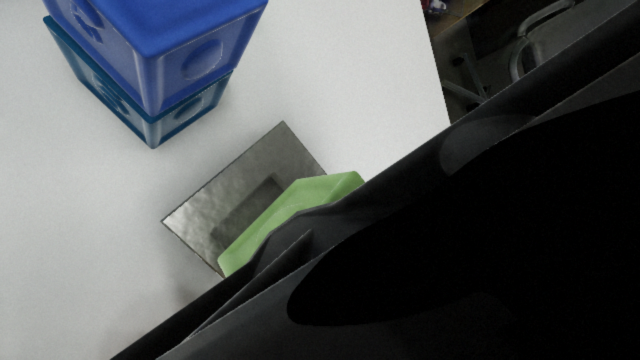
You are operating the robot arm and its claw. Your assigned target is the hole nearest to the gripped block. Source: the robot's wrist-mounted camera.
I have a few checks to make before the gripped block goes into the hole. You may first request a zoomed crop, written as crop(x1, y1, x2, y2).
crop(120, 100, 380, 360)
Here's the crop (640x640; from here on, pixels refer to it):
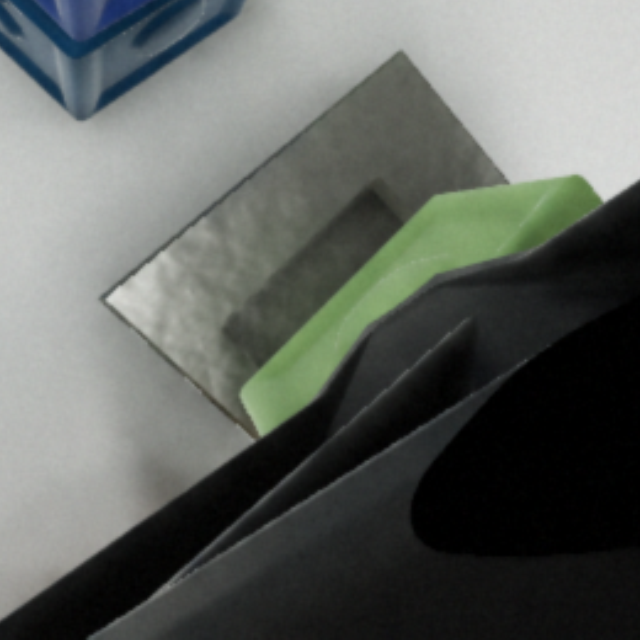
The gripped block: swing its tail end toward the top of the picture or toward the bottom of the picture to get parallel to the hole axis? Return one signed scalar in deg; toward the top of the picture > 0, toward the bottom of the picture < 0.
6
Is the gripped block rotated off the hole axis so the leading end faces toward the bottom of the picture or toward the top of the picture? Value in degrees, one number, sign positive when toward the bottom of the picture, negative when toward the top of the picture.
-6
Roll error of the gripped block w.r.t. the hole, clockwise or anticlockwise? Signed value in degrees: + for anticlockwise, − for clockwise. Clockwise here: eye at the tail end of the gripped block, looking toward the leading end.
1
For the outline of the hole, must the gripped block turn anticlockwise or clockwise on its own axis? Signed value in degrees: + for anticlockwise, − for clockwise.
-1
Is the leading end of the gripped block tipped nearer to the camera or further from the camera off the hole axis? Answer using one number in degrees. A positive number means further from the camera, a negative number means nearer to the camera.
3
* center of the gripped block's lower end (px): (432, 372)
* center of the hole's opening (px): (377, 320)
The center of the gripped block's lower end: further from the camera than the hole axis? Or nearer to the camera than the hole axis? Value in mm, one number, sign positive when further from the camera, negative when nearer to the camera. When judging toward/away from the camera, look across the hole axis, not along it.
-1
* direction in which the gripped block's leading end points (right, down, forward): [-0.46, 0.05, 0.88]
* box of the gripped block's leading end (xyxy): [235, 189, 582, 562]
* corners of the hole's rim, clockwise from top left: (216, 327), (380, 173), (503, 314), (375, 478)
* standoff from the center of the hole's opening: 37 mm
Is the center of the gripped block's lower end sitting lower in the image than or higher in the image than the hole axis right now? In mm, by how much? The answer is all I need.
10 mm lower
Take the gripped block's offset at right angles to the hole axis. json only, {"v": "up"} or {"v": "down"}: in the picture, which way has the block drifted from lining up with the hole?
{"v": "down"}
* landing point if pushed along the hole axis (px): (367, 359)
